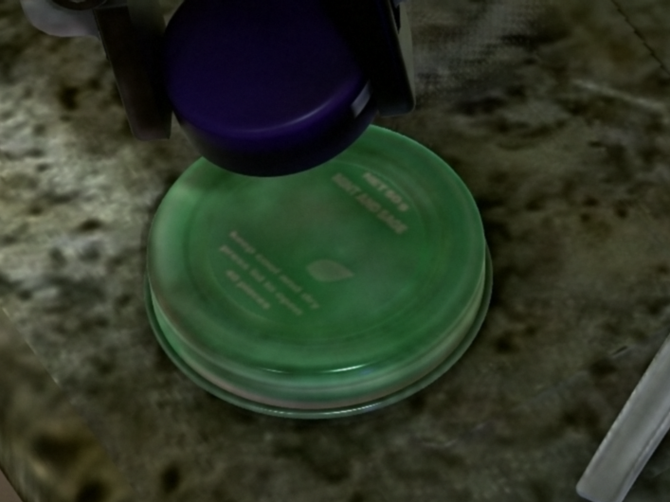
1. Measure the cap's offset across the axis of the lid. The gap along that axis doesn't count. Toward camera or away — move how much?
10.1 mm away from the camera.

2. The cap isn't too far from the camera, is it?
No, it isn't.

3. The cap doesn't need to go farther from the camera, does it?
Yes, it does.

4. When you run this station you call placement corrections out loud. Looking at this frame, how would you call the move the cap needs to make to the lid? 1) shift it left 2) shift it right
2

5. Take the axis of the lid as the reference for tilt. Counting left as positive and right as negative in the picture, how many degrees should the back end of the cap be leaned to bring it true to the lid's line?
-10°

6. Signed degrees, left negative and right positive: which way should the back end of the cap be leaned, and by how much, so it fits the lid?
+10°

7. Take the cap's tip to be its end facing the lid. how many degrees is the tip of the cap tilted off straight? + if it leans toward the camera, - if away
-8°
